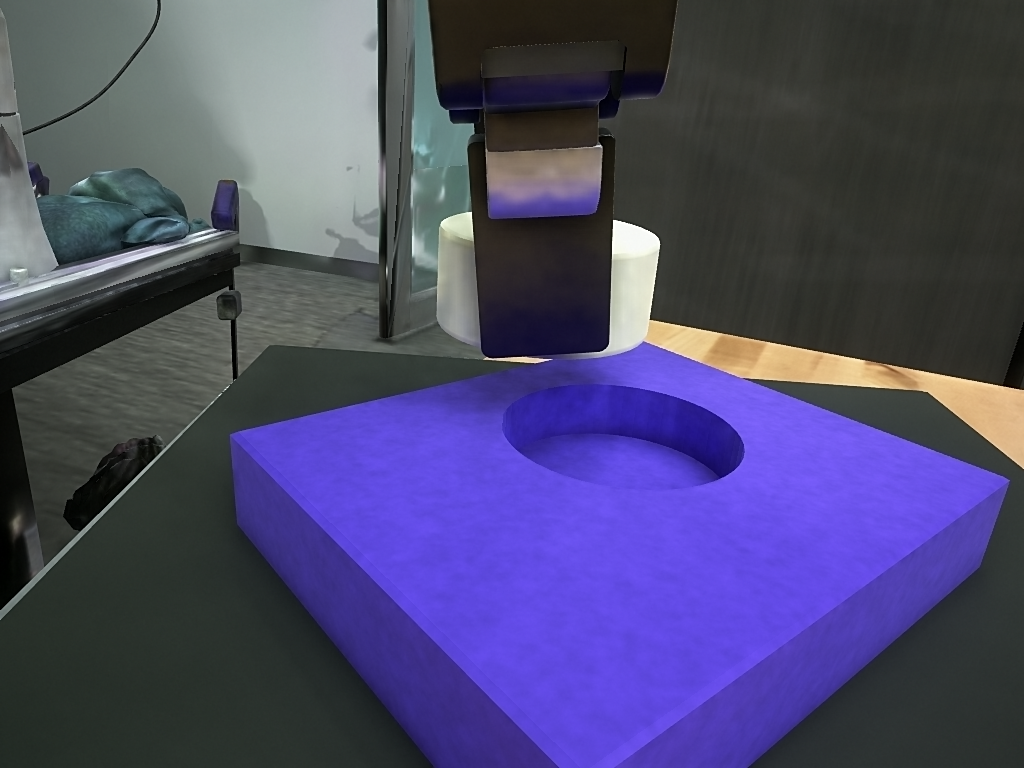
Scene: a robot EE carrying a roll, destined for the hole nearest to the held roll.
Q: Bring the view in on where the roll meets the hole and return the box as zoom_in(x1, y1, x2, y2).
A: zoom_in(300, 110, 930, 740)
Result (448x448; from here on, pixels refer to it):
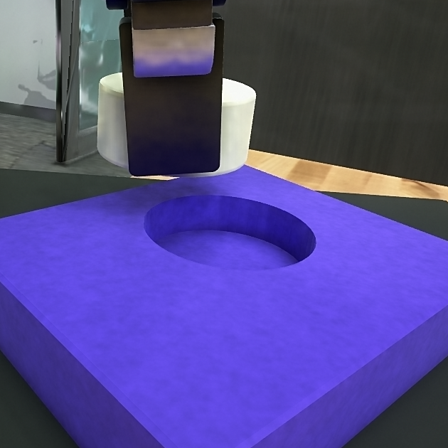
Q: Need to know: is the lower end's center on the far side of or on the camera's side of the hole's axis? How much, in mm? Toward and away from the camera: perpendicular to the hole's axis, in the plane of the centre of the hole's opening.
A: Far side, 17.5 mm
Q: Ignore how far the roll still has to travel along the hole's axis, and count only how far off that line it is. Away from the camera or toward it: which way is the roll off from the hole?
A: away
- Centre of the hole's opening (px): [228, 227]
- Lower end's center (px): [171, 152]
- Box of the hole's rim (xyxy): [143, 195, 316, 269]
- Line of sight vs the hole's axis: 66°
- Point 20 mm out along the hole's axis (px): [237, 156]
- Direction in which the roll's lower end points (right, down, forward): [-0.07, 0.92, 0.38]
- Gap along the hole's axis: 14.0 mm
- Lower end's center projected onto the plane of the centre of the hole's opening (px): [168, 196]
